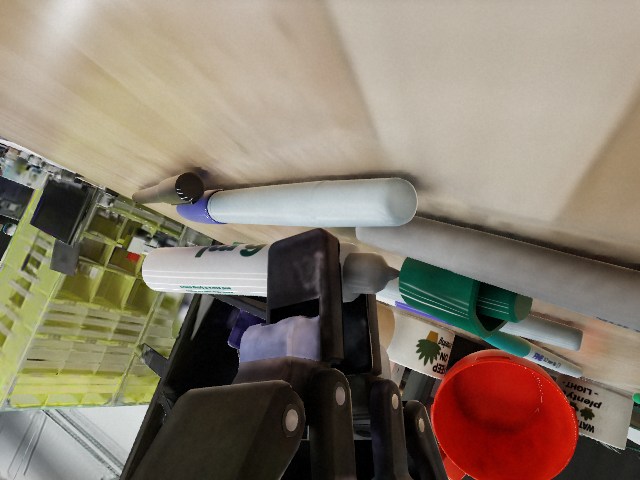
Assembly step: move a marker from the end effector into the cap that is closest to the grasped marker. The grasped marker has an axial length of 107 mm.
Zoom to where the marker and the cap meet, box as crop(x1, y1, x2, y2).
crop(330, 210, 480, 360)
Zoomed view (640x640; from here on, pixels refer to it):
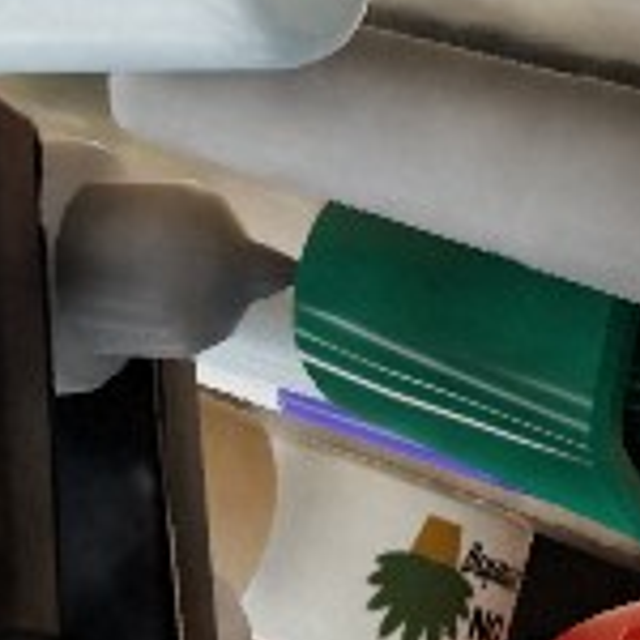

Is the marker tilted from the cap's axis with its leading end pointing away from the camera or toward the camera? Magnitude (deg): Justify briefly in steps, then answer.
Leading end at (305, 272)
10 mm back along its center line: (165, 270)
If it were straight, that would be at (193, 247)
The difference has a component of 28.1 px toward the camera
At about 10.44 px/mm, that's 28.1 / 10.44 = 2.7 mm
Its tail end leans asin(2.7 / 10) = 16° that way, so its leading end points away from the camera
So: 16° away

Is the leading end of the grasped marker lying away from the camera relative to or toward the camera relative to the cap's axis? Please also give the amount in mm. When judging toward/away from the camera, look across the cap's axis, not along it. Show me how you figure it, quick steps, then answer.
Leading end at (305, 272), cap at (377, 287)
Gap along the axis ≈ 6.0 mm
Pushed straight in, it lands at (379, 289)
Its miss has a component of 2.4 px away from the camera
Scale that way ≈ 10.41 px/mm
Offset = 2.4 / 10.41 = 0.2 mm
So: 0.2 mm away

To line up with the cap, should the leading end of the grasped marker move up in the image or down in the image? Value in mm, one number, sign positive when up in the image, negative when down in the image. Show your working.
Leading end at (305, 272), cap at (377, 287)
Gap along the axis ≈ 6.0 mm
Pushed straight in, it lands at (379, 289)
Its miss has a component of 1.0 px down in the image
Scale that way ≈ 16.39 px/mm
Offset = 1.0 / 16.39 = 0.1 mm
So: +0.1

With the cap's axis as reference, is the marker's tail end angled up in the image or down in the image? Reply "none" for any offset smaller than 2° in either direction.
Down

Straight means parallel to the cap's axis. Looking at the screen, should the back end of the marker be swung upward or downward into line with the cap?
upward
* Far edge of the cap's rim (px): (446, 303)
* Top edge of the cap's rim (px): (401, 174)
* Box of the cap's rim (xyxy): [299, 173, 449, 401]
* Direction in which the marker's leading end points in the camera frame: [0.82, -0.03, -0.57]
